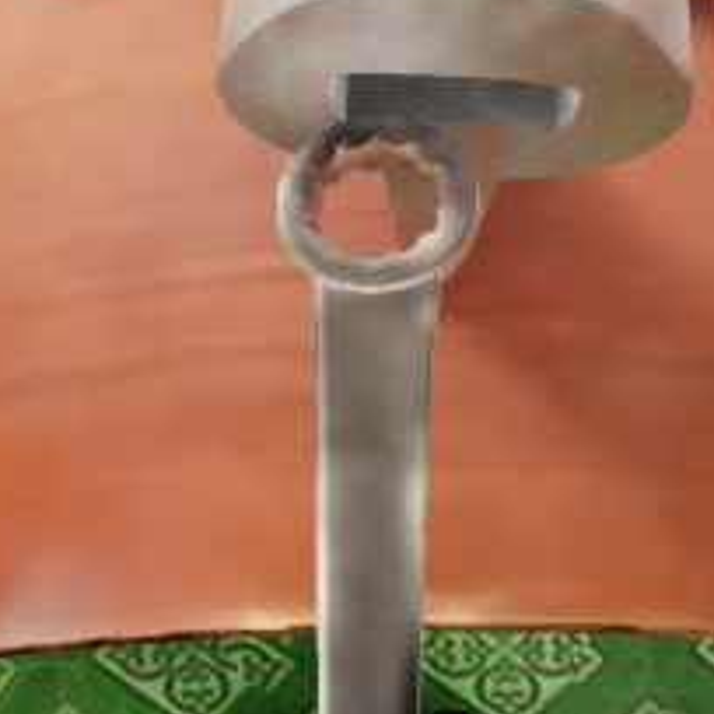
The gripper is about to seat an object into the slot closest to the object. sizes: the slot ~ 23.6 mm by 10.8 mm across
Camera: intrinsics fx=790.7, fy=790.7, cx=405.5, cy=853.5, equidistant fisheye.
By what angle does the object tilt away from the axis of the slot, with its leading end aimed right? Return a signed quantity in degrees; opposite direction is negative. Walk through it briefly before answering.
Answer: Leading end at [380, 125]
50 mm back along its center line: [369, 590]
If it were straight, that would be at [365, 591]
The difference has a component of 4.0 px right
At about 10.0 px/mm, that's 4.0 / 10.0 = 0.4 mm
Its rear end leans asin(0.4 / 50) = 0° that way
Answer: 0
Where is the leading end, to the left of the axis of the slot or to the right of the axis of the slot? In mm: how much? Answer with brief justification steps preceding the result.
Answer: Leading end at [380, 125], slot at [454, 100]
Gap along the axis ≈ 2.1 mm
Pushed straight in, it lands at [381, 108]
Its miss has a component of 72.1 px left
Scale that way ≈ 10.34 px/mm
Offset = 72.1 / 10.34 = 7.0 mm
Answer: 7.0 mm left
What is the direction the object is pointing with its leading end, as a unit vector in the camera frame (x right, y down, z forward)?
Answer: [0.02, -0.90, -0.44]
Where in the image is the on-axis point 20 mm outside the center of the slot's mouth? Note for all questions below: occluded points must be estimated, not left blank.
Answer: [448, 274]
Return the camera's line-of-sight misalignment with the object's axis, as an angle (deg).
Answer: 64
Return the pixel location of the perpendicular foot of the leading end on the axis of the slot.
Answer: [453, 117]
